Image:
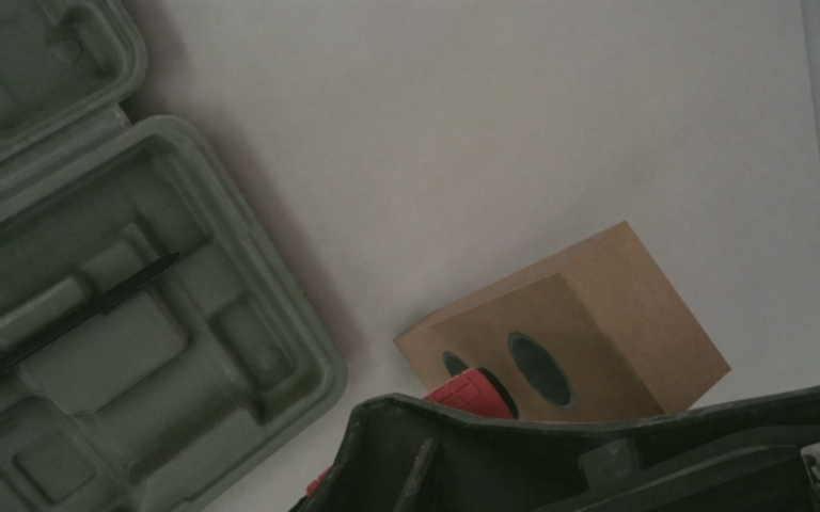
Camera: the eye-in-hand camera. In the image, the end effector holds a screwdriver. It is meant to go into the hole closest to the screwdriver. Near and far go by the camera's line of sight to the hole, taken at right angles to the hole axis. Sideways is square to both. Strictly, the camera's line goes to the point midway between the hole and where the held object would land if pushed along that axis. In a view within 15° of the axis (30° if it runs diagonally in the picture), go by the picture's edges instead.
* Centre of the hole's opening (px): (540, 371)
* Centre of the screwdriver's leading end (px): (503, 389)
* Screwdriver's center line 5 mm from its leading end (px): (488, 400)
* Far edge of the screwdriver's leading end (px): (498, 393)
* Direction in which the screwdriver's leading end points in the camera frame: [0.81, -0.55, 0.20]
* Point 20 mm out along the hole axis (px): (485, 416)
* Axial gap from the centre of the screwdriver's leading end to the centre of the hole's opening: 12.3 mm
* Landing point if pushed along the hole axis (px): (537, 361)
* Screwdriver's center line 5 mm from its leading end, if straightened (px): (489, 400)
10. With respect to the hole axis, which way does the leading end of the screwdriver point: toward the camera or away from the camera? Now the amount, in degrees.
Toward, 7°
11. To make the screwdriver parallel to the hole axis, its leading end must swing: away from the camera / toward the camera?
Away
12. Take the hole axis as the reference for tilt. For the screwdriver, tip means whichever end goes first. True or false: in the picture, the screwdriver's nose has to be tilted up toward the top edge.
True
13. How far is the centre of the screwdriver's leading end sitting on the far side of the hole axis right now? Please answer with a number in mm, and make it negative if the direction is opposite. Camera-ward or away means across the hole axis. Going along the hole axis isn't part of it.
-2.8
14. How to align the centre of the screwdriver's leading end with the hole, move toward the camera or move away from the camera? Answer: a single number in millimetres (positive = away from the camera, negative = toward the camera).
2.8
